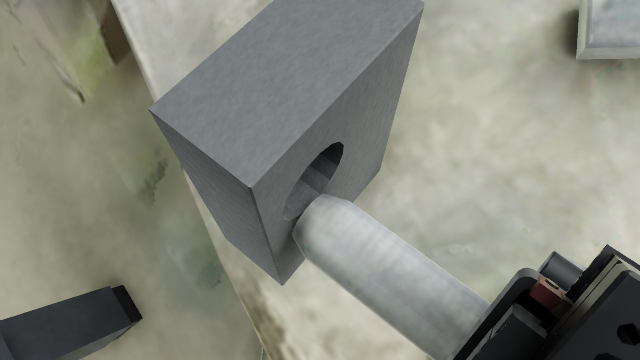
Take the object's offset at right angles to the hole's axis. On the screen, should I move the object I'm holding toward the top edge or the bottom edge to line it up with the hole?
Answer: top
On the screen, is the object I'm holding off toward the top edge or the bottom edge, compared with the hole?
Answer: bottom
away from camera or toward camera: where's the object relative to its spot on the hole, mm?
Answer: away from camera, 15 mm
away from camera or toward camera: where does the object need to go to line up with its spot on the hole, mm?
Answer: toward camera, 15 mm
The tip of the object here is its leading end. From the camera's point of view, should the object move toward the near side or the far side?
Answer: Toward the near side.
